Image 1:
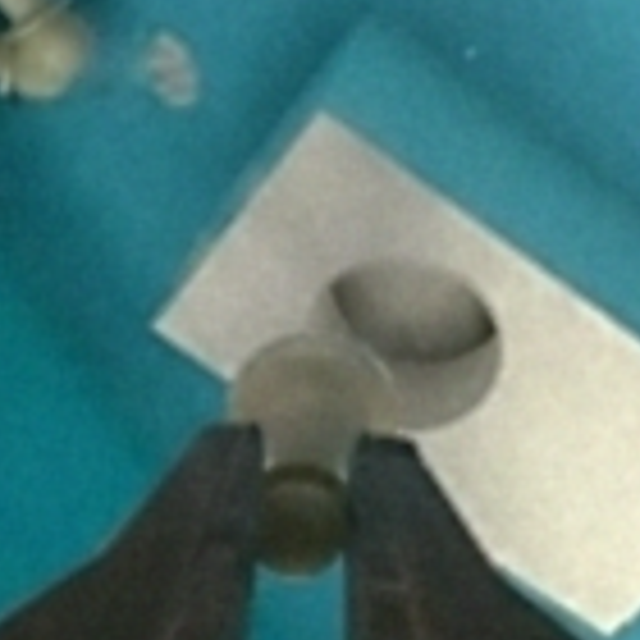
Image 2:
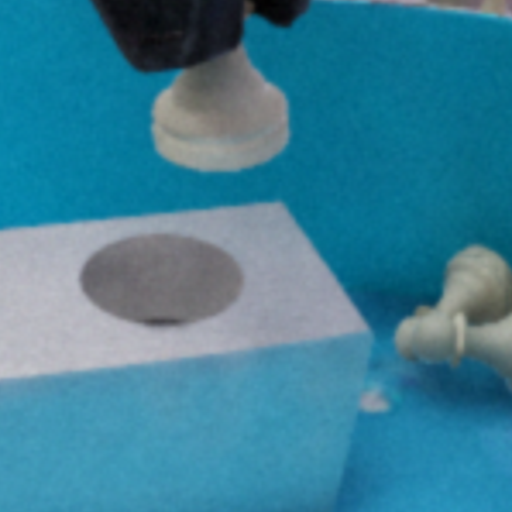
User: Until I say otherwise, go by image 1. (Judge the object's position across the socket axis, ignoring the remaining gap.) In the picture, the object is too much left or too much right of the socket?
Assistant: Too much left
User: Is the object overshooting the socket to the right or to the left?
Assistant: left
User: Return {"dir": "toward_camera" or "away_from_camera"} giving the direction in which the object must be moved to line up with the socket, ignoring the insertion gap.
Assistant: {"dir": "away_from_camera"}
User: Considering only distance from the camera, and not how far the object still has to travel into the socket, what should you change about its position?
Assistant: Move it farther from the camera
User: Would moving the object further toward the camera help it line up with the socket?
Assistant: No
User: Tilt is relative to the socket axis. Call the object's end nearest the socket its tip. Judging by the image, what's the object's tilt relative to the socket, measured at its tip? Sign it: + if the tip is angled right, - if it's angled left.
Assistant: -7°
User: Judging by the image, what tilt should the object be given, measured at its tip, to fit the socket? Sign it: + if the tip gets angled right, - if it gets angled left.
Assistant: 7°
